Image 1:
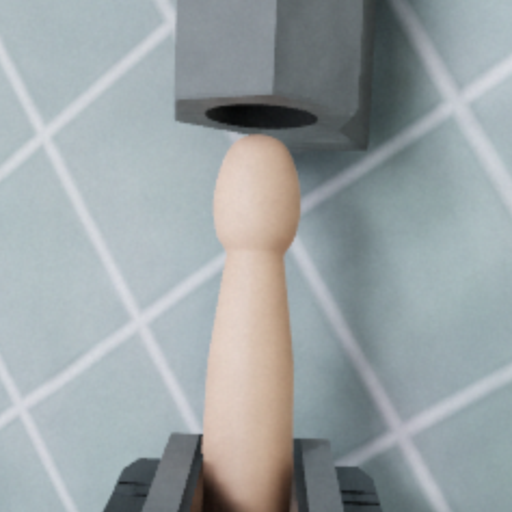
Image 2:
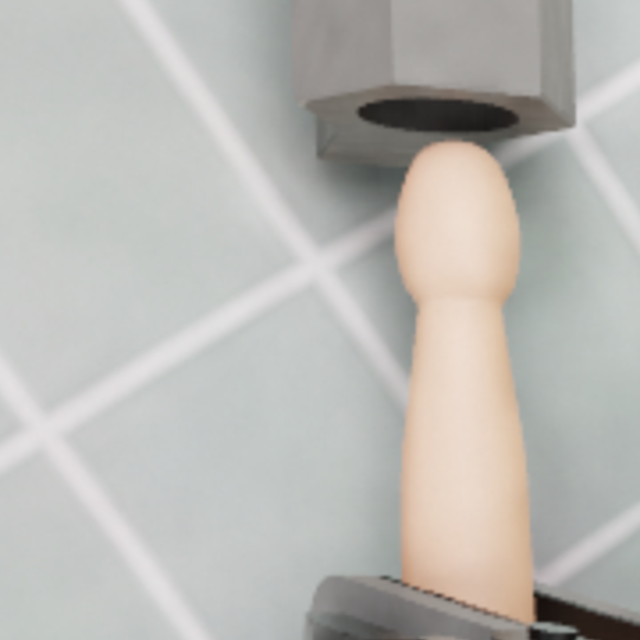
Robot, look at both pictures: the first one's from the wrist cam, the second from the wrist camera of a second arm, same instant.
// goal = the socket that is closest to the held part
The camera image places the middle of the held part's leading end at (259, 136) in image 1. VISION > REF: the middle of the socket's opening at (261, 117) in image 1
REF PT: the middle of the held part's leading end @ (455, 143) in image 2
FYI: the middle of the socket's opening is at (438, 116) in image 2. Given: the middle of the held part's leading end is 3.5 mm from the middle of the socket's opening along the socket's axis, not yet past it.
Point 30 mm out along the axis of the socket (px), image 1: (254, 305)
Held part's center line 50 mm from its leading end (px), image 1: (247, 448)
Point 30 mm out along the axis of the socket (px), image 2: (447, 381)
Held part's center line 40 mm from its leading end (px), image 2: (465, 498)
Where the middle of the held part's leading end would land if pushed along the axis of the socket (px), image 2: (454, 111)
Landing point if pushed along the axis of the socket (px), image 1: (260, 113)

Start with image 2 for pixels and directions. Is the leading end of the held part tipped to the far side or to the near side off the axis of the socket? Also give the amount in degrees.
Near side, 0.4°

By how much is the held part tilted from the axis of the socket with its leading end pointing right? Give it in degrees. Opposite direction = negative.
0.3

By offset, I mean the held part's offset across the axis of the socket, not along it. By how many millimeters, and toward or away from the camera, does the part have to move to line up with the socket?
2.5 mm away from the camera.

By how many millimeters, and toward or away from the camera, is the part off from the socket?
2.5 mm toward the camera.

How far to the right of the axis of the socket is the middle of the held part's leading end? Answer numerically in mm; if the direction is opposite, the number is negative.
1.8

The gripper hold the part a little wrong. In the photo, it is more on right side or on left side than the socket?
Right side

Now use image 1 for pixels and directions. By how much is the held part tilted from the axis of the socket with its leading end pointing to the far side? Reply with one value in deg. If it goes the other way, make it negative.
-0.5
